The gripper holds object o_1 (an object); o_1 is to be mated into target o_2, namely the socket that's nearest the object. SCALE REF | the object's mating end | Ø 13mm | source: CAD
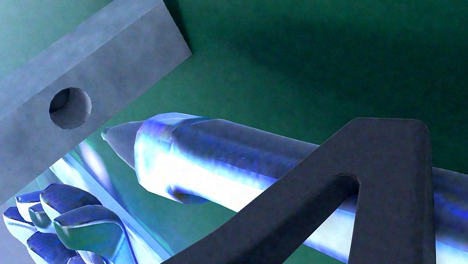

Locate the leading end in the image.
(105, 132)
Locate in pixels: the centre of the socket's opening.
(70, 108)
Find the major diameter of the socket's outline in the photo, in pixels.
45 px
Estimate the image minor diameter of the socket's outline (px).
40 px
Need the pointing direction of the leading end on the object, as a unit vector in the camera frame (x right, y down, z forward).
[-0.66, -0.12, 0.74]
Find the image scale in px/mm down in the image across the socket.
2.9
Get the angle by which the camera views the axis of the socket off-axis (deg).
26°
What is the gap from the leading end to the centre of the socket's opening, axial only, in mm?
23.7 mm
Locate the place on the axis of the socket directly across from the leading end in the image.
(99, 129)
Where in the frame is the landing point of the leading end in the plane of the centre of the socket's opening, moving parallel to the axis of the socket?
(76, 112)
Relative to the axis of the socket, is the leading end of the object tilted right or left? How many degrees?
left, 6°
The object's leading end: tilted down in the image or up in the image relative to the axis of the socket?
down
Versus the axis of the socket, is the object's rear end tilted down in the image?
no
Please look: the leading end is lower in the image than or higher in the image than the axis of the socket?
lower
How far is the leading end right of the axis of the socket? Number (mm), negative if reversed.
+1.7
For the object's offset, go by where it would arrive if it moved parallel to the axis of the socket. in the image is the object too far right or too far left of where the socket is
too far right
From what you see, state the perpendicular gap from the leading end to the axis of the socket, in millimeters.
2.3 mm
